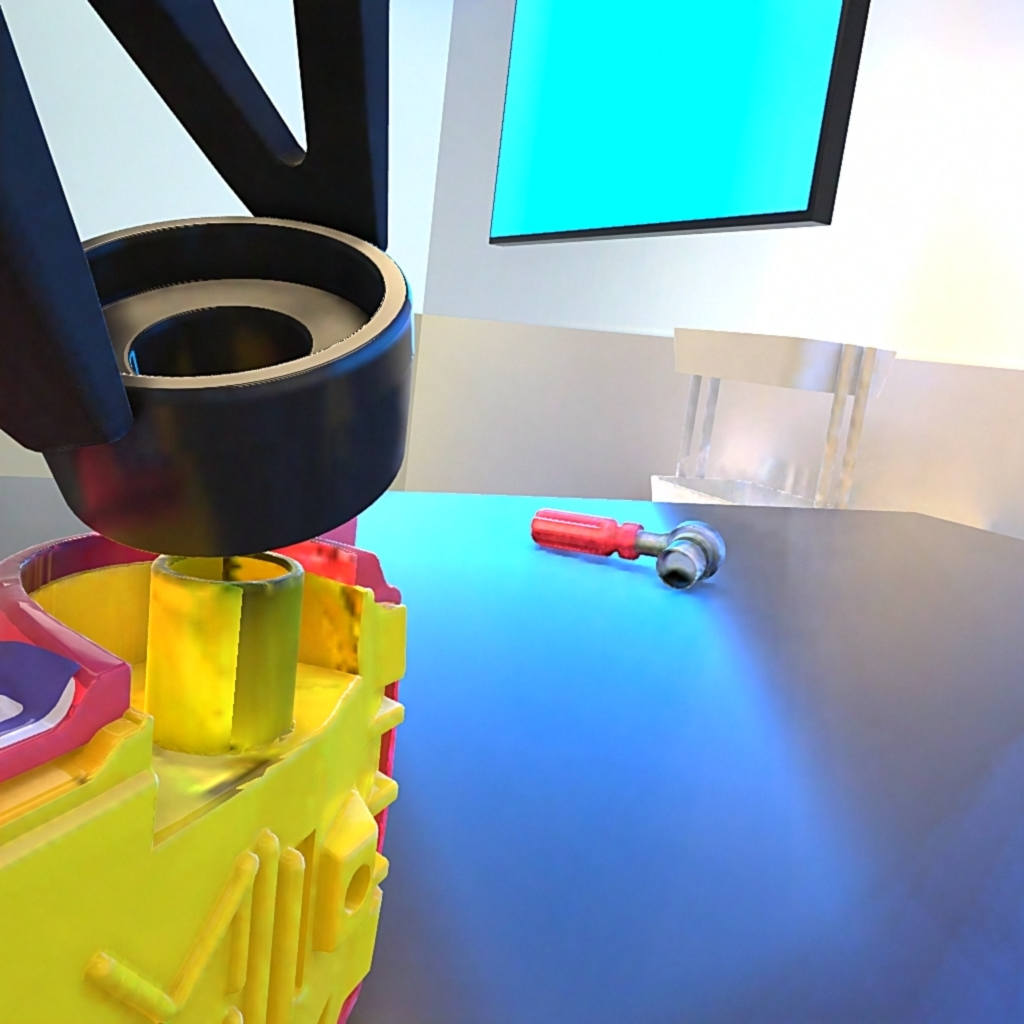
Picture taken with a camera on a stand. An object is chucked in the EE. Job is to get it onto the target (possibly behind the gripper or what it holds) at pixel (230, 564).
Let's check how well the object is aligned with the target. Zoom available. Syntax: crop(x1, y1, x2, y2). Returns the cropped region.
crop(0, 190, 520, 710)
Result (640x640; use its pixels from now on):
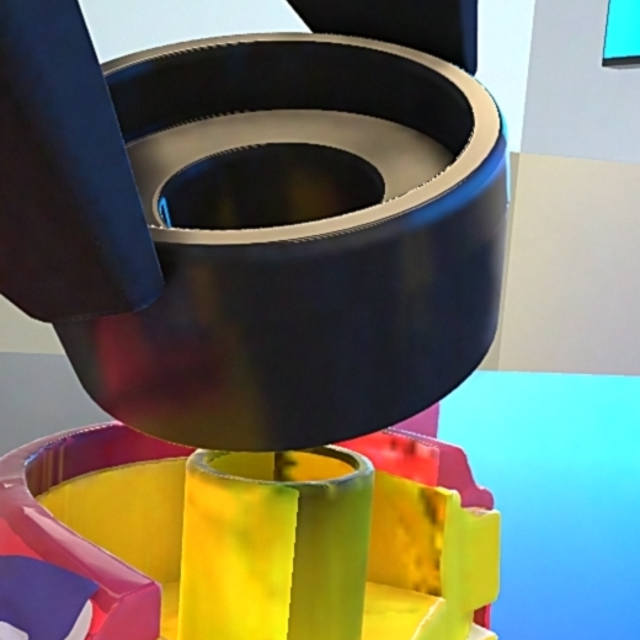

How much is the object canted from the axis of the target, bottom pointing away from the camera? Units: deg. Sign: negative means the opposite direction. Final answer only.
26

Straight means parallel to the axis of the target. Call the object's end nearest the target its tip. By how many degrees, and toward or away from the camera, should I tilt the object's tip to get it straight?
26 degrees, toward the camera.

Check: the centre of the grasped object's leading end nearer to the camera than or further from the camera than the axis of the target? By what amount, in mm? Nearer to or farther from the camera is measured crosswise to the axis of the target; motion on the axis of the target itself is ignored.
Nearer, 0.8 mm

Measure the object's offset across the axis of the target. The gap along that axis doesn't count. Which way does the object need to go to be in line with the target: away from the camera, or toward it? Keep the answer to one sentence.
It needs to go away from the camera.

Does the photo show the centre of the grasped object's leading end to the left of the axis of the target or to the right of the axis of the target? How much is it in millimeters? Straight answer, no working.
Right, 0.2 mm

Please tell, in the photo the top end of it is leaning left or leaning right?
left

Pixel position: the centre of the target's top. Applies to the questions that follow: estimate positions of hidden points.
(283, 460)

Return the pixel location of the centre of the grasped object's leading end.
(293, 319)

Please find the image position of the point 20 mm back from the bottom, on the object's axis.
(265, 150)

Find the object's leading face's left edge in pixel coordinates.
(75, 334)

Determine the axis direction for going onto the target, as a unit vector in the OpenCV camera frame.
[-0.12, 0.98, 0.18]

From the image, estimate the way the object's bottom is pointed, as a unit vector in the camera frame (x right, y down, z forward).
[-0.05, 0.78, 0.62]

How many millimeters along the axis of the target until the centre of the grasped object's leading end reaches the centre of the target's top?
16.0 mm

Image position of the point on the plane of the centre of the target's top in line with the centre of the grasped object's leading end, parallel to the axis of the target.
(284, 462)

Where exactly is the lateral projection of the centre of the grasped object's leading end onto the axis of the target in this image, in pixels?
(292, 318)
